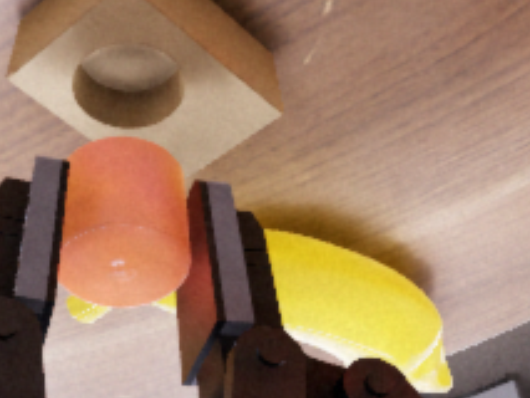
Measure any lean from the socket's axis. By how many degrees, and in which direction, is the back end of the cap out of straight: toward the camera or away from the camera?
6°, toward the camera

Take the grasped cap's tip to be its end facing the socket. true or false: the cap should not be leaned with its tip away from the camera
true

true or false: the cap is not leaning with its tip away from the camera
false
